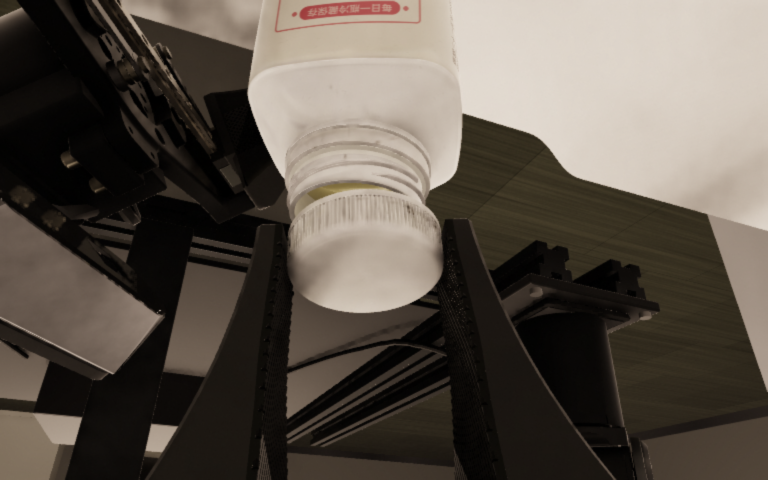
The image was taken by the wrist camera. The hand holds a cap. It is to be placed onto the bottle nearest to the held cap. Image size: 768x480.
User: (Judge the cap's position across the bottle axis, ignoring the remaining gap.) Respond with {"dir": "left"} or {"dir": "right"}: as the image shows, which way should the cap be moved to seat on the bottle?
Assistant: {"dir": "left"}

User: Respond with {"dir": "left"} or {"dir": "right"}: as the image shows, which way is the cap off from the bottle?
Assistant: {"dir": "right"}

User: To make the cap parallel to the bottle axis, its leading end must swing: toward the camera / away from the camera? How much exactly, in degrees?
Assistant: Toward, 8°

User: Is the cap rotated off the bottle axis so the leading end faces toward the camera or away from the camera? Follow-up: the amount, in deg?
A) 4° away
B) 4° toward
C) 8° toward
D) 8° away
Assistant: D

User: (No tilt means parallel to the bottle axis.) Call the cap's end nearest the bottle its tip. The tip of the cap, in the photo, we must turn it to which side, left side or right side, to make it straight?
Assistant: right

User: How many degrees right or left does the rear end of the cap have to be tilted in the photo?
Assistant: 4° left.

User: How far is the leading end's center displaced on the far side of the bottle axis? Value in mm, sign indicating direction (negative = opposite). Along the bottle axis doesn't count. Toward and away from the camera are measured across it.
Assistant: 0.6
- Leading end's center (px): [364, 239]
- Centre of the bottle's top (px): [355, 218]
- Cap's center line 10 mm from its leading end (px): [366, 271]
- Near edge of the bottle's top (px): [357, 179]
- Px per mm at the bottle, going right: 3.8
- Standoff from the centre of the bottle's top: 5.8 mm
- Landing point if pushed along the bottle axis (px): [365, 220]
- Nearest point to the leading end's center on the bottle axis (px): [354, 237]
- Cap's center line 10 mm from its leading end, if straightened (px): [363, 274]
